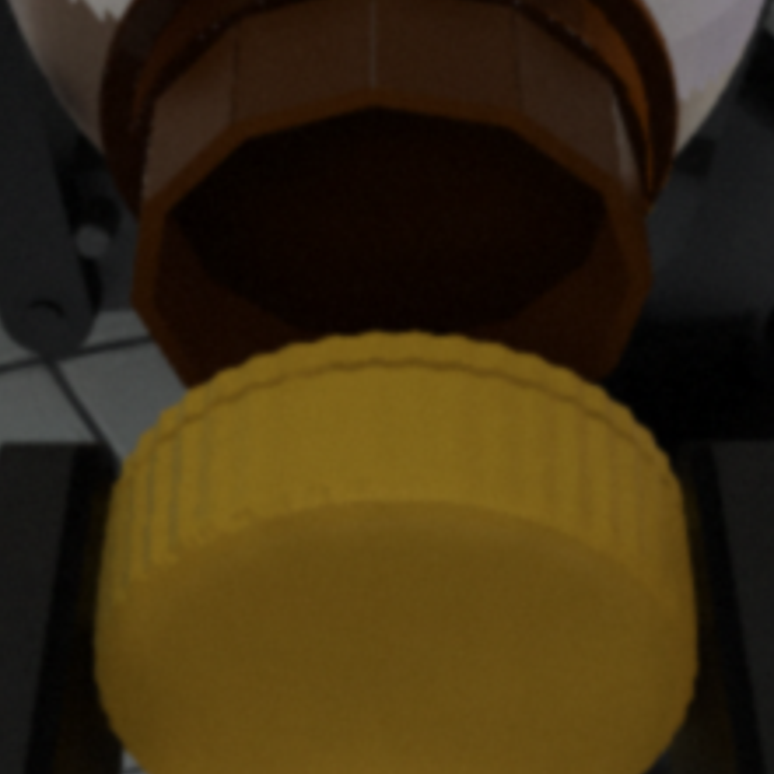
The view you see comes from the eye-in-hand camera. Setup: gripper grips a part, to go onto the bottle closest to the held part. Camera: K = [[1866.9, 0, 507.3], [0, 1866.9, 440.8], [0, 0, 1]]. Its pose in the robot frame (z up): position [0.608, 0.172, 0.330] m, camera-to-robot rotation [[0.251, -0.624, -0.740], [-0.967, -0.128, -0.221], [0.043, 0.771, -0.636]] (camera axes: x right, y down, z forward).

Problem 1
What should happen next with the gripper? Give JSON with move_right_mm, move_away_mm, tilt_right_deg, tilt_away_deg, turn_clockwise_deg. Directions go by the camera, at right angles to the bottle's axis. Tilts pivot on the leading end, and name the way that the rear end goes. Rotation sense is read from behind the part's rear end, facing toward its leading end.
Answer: {"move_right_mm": -0.3, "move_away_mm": -15.9, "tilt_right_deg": 1, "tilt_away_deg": 6, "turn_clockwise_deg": 0}

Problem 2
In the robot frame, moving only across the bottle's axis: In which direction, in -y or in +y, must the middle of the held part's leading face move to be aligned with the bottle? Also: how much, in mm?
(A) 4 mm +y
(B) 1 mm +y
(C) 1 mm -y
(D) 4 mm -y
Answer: A

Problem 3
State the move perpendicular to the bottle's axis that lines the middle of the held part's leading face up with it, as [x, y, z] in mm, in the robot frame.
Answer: [15.5, 3.7, 0.0]

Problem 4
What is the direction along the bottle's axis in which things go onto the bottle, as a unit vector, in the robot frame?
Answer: [0.00, 0.00, -1.00]
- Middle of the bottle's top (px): [392, 292]
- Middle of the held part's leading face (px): [399, 545]
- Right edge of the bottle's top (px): [650, 291]
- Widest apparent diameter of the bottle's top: 519 px
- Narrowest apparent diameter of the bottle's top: 361 px
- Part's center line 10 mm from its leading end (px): [398, 658]
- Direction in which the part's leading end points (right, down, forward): [-0.04, -0.70, 0.71]
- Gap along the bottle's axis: 9 mm
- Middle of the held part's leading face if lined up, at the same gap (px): [392, 393]
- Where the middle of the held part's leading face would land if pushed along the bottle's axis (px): [398, 446]
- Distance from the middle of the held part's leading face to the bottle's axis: 16 mm
